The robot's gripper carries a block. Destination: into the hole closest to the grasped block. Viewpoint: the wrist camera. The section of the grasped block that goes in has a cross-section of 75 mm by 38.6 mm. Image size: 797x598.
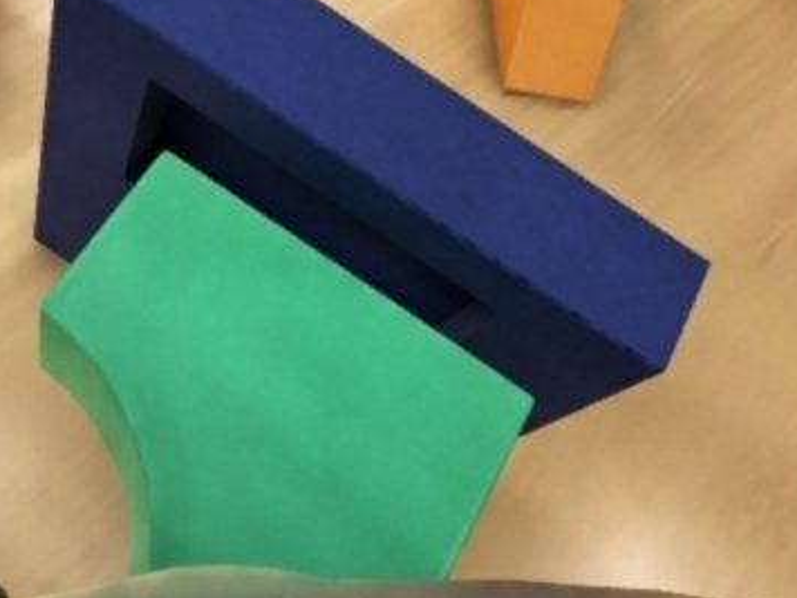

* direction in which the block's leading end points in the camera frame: [0.53, -0.76, 0.38]
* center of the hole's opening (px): [293, 239]

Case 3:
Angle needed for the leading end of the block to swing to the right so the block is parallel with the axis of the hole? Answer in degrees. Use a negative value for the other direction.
0
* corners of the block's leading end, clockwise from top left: [168, 142], [539, 396], [448, 437], [143, 228]
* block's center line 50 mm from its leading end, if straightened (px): [175, 536]
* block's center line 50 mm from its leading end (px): [171, 536]

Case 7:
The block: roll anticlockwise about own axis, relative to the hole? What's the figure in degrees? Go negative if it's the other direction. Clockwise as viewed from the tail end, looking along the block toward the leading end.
0

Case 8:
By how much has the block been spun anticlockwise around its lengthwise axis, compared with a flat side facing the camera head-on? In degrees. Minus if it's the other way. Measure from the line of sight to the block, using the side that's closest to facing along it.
-4

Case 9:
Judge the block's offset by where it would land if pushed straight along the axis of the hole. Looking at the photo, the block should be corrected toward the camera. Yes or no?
No
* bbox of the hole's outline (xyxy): [123, 77, 499, 374]
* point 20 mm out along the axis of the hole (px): [243, 314]
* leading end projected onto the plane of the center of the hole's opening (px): [359, 244]

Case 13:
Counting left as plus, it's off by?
-11.4 mm

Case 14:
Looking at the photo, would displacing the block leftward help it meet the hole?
Yes

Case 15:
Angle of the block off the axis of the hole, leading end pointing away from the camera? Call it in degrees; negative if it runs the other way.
-3

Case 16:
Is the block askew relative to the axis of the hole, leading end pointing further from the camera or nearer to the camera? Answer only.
nearer
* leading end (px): [321, 304]
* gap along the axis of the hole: 15.1 mm
